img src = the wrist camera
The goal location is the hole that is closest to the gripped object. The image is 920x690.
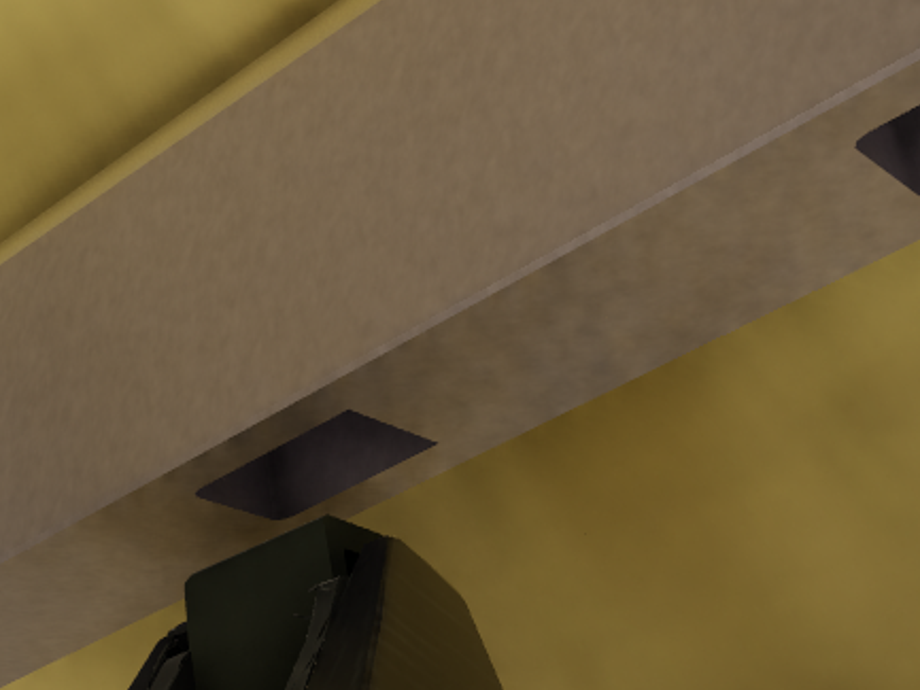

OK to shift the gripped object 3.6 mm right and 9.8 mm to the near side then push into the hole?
No. Turn the gripped object 5° counterclockwise, as seen from its back end. Then make that move, and guide it straight in.

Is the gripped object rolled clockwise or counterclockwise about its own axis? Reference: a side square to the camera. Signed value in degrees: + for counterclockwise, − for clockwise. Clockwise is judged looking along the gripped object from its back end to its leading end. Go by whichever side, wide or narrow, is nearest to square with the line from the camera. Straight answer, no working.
+35

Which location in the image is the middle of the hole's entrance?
(312, 469)

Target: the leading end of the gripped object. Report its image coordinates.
(281, 556)

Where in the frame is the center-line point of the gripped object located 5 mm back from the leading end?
(289, 611)

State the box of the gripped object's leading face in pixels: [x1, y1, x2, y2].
[177, 512, 385, 595]

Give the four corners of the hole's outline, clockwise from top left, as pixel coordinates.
(188, 494), (348, 409), (438, 443), (280, 522)

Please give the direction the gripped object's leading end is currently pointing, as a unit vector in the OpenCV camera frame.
[-0.15, -0.81, 0.56]

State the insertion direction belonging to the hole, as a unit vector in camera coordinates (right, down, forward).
[-0.12, -0.81, 0.57]

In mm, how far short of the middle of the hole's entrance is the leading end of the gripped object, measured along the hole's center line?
3.3 mm

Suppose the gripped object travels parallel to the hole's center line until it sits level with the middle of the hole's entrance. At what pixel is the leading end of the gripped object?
(277, 520)

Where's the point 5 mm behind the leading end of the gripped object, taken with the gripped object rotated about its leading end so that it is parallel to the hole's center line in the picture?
(288, 611)

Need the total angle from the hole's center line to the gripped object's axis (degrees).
1°
